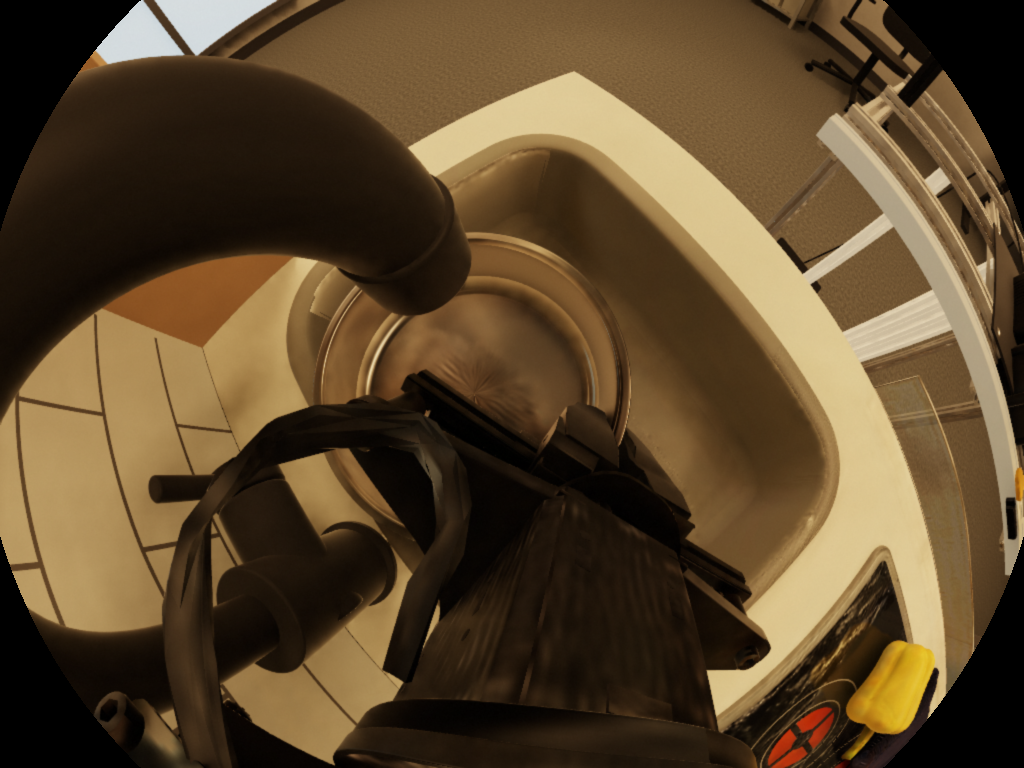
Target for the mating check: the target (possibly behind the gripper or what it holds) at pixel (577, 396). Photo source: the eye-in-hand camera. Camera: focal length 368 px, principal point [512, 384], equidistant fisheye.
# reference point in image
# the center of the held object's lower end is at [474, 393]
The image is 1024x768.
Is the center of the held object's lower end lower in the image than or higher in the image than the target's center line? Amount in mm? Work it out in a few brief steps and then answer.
Leading end at [474, 393], target at [577, 396]
Gap along the axis ≈ 1.3 mm
Pushed straight in, it lands at [475, 394]
Its miss has a component of 3.3 px toward the top of the picture
Scale that way ≈ 2.73 px/mm
Offset = 3.3 / 2.73 = 1.2 mm
Final answer: higher, 1.2 mm

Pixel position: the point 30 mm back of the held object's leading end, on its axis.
[460, 378]

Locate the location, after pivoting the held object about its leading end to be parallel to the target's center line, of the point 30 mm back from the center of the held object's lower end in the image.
[459, 378]
